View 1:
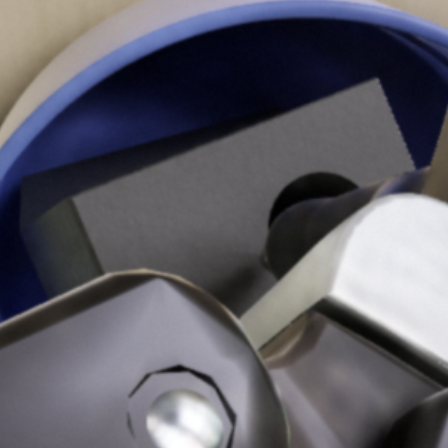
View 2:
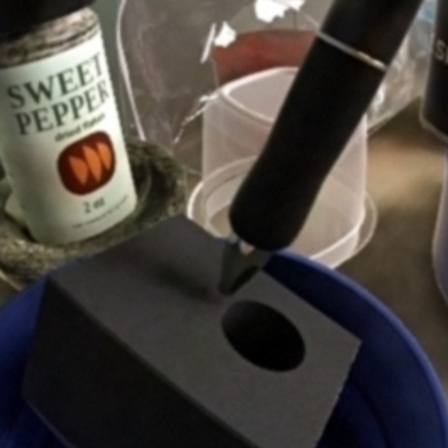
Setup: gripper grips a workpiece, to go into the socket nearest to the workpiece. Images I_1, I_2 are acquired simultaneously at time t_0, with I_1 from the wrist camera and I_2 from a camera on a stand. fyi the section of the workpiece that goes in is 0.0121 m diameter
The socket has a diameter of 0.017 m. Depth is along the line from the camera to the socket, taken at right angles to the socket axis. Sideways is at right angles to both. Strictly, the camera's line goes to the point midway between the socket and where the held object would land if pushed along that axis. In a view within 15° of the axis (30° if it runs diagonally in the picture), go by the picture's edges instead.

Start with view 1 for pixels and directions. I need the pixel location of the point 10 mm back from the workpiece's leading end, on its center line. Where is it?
(294, 252)
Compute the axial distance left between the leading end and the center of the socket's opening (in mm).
2.6
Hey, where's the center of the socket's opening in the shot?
(325, 231)
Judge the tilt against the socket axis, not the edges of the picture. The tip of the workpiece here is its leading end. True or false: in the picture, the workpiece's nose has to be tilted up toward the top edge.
False
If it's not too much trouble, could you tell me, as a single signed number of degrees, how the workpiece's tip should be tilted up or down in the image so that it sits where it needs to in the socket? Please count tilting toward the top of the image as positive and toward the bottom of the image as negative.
-2°
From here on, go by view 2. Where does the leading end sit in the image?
(225, 291)
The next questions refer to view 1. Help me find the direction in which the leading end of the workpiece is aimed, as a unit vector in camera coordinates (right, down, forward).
[-0.39, 0.11, 0.91]
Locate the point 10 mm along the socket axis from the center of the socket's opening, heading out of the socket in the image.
(353, 222)
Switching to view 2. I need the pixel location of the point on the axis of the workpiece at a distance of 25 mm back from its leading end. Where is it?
(287, 176)
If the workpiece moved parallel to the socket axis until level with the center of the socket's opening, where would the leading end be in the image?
(219, 301)
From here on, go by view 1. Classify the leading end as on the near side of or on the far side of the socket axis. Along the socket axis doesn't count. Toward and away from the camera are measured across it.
near side
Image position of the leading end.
(269, 258)
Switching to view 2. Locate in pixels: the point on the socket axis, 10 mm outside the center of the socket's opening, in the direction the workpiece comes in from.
(291, 296)
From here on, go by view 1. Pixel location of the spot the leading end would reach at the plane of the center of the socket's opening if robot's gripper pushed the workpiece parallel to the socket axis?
(262, 260)
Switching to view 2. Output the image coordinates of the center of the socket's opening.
(264, 334)
